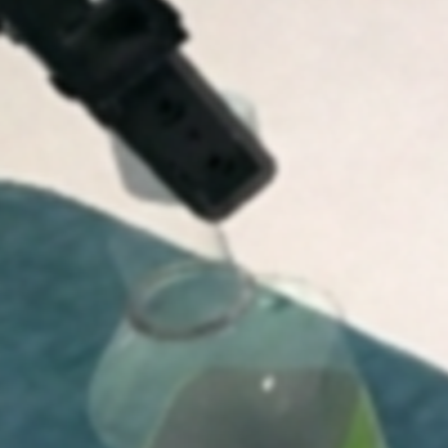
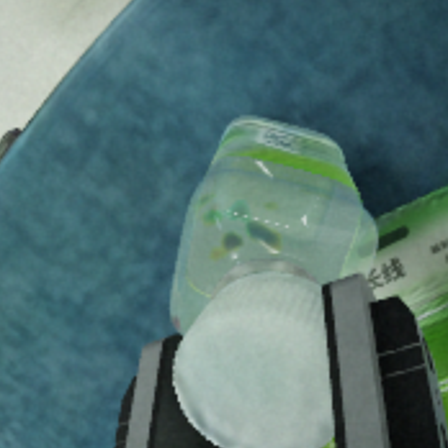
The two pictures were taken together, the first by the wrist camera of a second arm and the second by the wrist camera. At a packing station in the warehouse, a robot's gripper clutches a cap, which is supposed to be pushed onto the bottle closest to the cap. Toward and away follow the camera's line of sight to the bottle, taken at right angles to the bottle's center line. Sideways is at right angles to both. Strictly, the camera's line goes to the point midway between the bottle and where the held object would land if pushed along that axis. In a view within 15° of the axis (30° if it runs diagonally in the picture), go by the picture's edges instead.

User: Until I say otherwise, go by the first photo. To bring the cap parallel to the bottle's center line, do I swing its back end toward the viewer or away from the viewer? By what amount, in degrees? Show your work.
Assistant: If it were straight, the cap would be seen about 58° from end-on
It's seen about 68° from end-on
Its back end leans 68 - 58 = 10° away from the viewer, so its leading end points toward the viewer
=> Toward, 10°

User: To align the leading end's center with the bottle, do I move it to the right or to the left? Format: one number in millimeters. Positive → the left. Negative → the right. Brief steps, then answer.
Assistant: Leading end at x=196, y=177, bottle at x=190, y=295
Gap along the axis ≈ 36.2 mm
Pushed straight on, it lands at x=244, y=293
Its miss has a component of 50.7 px to the right
Scale that way ≈ 4.14 px/mm
Offset = 50.7 / 4.14 = 12.2 mm
=> 12.2

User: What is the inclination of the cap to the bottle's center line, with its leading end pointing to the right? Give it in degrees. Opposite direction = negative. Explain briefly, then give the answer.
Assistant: Leading end at x=196, y=177
10 mm back along its center line: x=187, y=138
If it were straight, that would be at x=182, y=142
The difference has a component of 6.3 px to the right
At about 4.55 px/mm, that's 6.3 / 4.55 = 1.4 mm
Its back end leans asin(1.4 / 10) = 8° that way, so its leading end points to the left
=> -8
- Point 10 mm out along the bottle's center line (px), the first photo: x=177, y=265
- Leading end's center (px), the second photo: x=277, y=347
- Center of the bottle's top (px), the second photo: x=268, y=313
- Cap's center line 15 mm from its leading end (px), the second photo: x=260, y=386
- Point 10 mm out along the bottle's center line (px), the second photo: x=267, y=333
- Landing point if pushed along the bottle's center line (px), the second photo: x=278, y=269
